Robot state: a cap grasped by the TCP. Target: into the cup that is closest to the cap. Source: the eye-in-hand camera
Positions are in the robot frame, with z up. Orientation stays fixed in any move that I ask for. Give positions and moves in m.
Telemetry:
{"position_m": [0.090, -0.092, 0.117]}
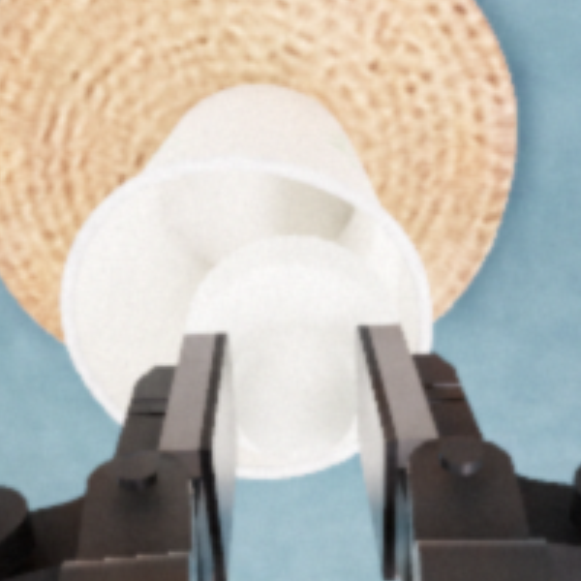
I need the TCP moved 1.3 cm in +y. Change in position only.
[0.000, 0.013, 0.000]
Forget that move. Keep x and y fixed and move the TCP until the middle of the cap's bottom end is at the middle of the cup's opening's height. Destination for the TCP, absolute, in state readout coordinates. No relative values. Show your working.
Now at [0.090, -0.092, 0.117]
Move by [0.000, 0.000, -0.008]
x: 0.090 + 0.000 = 0.090
y: -0.092 + 0.000 = -0.092
z: 0.117 - 0.008 = 0.109
=> [0.090, -0.092, 0.109]
